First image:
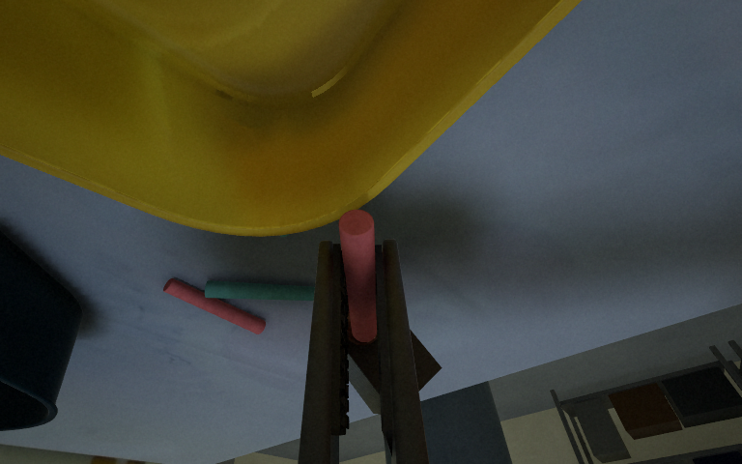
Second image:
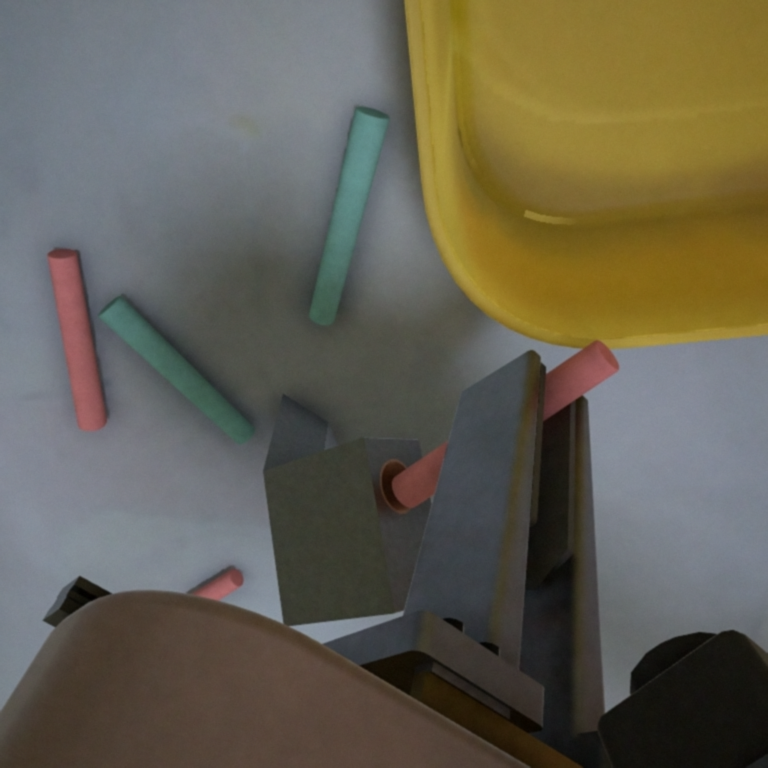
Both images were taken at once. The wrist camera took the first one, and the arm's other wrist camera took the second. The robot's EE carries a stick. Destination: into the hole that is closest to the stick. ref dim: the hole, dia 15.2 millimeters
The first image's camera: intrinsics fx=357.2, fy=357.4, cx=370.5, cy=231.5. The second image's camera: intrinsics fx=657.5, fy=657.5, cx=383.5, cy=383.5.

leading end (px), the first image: [364, 330]
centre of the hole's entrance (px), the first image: [362, 325]
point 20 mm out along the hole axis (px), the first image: [370, 314]
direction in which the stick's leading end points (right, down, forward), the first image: [0.01, 0.60, 0.80]
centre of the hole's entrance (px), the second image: [398, 486]
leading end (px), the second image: [404, 492]
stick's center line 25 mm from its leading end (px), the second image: [464, 451]
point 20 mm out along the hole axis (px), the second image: [451, 471]
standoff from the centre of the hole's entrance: 2.9 mm
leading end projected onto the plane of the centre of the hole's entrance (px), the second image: [396, 494]
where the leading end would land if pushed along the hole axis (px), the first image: [363, 331]
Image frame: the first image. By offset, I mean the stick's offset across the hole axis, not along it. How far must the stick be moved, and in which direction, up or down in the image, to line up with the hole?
2.7 mm up
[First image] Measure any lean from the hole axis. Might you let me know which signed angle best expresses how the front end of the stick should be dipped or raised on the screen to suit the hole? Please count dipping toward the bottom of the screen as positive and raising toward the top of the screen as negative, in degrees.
-11°
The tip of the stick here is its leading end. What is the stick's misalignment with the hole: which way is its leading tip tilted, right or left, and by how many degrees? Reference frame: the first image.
Right, 11 degrees
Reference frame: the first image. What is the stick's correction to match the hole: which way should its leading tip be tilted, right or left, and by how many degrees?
Left, 11 degrees
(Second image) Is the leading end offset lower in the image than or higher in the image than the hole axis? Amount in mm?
2.2 mm lower
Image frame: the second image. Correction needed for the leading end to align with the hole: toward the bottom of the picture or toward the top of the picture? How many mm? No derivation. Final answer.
2.2 mm up
